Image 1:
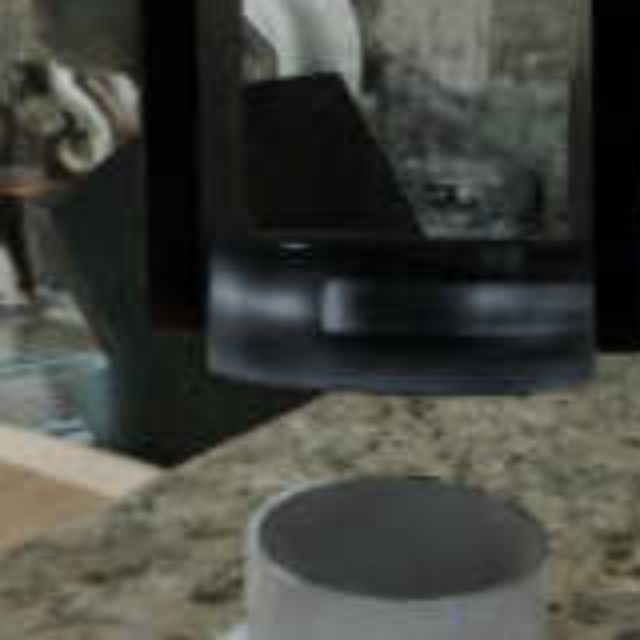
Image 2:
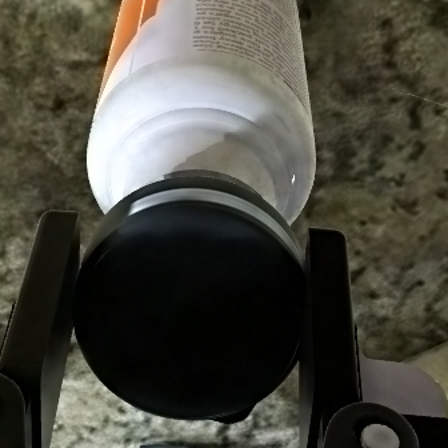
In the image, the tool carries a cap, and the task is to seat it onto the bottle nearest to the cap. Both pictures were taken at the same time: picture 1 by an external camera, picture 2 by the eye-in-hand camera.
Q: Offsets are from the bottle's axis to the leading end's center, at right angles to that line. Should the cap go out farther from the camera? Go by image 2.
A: Yes
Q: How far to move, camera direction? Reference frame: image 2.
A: 3.6 mm away from the camera.
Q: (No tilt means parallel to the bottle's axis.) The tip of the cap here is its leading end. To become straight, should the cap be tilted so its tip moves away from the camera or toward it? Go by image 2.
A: It should be tilted so its tip moves toward the camera.
